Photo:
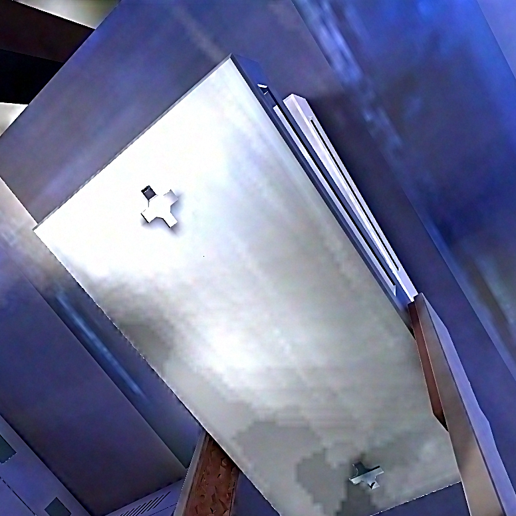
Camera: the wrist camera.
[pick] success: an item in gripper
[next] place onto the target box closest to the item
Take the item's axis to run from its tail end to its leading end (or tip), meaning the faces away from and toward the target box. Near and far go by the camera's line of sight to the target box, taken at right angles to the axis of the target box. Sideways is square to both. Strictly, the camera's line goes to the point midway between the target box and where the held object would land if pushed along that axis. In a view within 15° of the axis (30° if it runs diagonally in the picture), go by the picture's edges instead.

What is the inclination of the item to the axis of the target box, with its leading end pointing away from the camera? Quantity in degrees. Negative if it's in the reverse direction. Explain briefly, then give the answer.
If it were straight, the item would be seen about 25° from end-on
It's seen about 27° from end-on
Its tail end leans 27 - 25 = 2° away from the camera, so its leading end points towards the camera
Answer: -2

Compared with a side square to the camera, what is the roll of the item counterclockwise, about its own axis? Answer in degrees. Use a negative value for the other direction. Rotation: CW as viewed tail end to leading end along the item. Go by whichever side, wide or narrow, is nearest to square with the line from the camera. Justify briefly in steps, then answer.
Across its leading end, its midline runs from [161, 145] to [394, 461]
Square to the camera, that would run from [108, 228] to [464, 409]
So it's rolled about 29° clockwise
Answer: -29

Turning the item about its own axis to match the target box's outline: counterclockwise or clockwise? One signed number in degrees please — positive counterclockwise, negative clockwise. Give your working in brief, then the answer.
Across its leading end, its midline runs from [161, 145] to [394, 461]
Matched to the target box, that would run from [166, 141] to [389, 463]
So it's rolled about 2° counterclockwise
Answer: -2

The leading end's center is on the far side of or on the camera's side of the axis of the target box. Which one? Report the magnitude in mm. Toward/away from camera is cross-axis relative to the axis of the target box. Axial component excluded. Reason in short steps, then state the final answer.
Leading end at [291, 321], target box at [306, 315]
Gap along the axis ≈ 26.4 mm
Pushed straight on, it lands at [303, 300]
Its miss has a component of 11.2 px towards the camera
Scale that way ≈ 1.97 px/mm
Offset = 11.2 / 1.97 = 5.7 mm
Answer: camera's side, 5.7 mm

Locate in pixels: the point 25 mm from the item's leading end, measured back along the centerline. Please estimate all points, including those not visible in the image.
[276, 349]

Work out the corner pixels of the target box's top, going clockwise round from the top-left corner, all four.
[127, 214], [291, 92], [478, 411], [317, 477]

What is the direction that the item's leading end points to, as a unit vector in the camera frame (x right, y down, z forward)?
[0.14, -0.40, 0.90]

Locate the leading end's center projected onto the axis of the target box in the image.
[294, 337]
